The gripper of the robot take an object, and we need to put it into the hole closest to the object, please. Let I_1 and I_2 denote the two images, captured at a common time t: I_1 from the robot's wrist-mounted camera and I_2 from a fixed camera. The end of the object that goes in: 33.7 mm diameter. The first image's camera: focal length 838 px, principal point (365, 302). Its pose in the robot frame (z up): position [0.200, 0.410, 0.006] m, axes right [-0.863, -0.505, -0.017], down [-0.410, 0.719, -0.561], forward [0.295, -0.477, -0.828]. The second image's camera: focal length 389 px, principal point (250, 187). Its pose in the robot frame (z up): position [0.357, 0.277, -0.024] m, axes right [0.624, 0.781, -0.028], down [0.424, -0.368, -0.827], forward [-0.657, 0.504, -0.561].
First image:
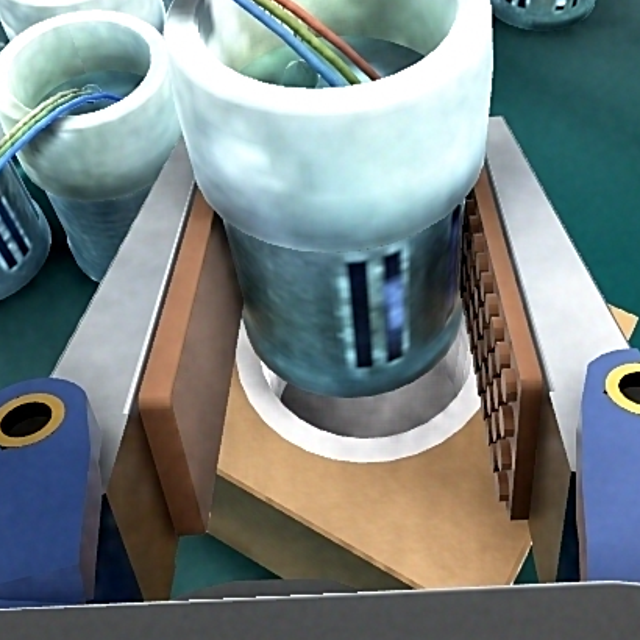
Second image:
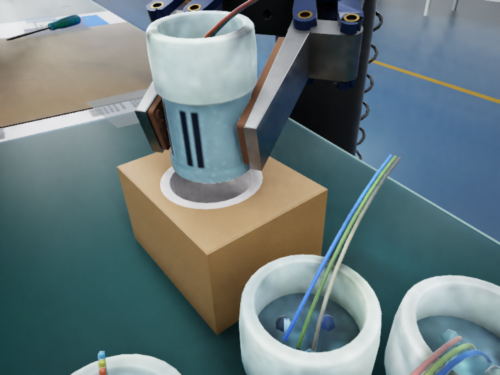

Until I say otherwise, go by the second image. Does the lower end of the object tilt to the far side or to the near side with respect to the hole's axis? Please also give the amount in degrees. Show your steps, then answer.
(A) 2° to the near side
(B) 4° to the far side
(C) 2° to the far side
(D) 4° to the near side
Lower end at (213, 158)
50 mm back along its center line: (200, 31)
If it were straight, that would be at (201, 28)
The difference has a component of 2.5 px to the near side
At about 0.67 px/mm, that's 2.5 / 0.67 = 3.7 mm
Its rear end leans asin(3.7 / 50) = 4° that way, so its lower end points to the far side
So: B
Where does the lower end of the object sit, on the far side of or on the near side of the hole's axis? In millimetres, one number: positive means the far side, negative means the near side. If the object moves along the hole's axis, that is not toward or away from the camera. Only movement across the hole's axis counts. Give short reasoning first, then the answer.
The second image: lower end at (213, 158), hole at (211, 178)
The first image: lower end at (353, 306), hole at (366, 340)
Let g be the gap along the axis, d the offset away from the second image's camera, and s the offset to the right in the second image
s ≈ 1.6 mm
In the second image it looks 7.7 mm out along the axis: 0.84 g + 0.54 d = 7.7
In the first image it looks 5.3 mm out along the axis: 0.52 g - 0.76 d - 0.39 s = 5.3
Solving: g = 9.8 mm, d = -1.1 mm
So: -1.1
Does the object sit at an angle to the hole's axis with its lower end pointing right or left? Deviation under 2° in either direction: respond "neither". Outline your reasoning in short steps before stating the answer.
Lower end at (213, 158)
50 mm back along its center line: (200, 31)
If it were straight, that would be at (201, 28)
The difference has a component of 1.3 px left
At about 3.04 px/mm, that's 1.3 / 3.04 = 0.4 mm
Its rear end leans asin(0.4 / 50) = 0° that way
So: neither
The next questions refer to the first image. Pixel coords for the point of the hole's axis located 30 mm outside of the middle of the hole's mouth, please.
(363, 223)
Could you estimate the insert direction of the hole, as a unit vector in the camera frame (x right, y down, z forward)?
[0.02, 0.56, 0.83]
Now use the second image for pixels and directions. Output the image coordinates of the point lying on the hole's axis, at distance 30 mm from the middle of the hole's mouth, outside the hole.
(205, 111)
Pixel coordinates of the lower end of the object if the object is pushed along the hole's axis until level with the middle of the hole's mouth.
(215, 179)
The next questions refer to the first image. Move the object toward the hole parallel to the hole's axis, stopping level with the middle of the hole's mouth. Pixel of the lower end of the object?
(355, 339)
